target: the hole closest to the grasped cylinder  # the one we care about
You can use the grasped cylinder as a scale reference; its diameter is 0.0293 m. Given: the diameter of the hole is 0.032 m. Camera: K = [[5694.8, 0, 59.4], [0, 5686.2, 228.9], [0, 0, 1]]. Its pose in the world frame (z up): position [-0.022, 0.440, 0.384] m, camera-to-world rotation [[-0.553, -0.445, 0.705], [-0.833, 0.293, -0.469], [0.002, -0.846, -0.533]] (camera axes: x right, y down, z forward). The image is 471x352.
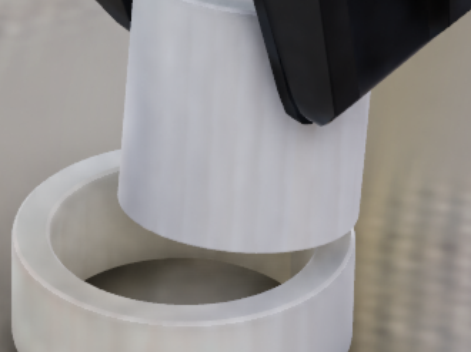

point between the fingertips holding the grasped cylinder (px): (286, 29)
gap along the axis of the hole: 4.5 mm

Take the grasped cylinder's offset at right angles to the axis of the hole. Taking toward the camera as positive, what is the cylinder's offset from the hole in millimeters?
1.6 mm

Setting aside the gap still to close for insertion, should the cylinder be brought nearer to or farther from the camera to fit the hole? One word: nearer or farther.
farther
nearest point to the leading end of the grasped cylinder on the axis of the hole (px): (184, 197)

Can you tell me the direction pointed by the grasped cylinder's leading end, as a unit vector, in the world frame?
[-0.09, 0.14, -0.99]

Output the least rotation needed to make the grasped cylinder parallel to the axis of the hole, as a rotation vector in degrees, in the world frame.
[-8, -5, 0]
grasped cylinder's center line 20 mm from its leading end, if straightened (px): (241, 63)

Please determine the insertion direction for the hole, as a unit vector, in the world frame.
[0.00, 0.00, -1.00]
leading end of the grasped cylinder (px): (237, 205)
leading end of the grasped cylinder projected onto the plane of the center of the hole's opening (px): (237, 237)
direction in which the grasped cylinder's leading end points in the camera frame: [-0.07, 0.92, 0.39]

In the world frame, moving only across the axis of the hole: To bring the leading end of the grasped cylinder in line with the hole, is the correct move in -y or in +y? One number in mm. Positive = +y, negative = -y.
4.4

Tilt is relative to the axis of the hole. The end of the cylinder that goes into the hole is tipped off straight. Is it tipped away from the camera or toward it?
toward
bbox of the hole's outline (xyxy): [49, 159, 318, 302]

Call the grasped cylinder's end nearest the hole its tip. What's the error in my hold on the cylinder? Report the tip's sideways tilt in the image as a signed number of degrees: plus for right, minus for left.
-4°

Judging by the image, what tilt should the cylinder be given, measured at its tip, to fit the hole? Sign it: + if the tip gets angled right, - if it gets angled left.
4°

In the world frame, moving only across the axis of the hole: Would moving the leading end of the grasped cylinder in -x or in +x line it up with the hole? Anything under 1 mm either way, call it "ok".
+x
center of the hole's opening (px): (183, 229)
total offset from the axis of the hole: 6.7 mm
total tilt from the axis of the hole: 10°
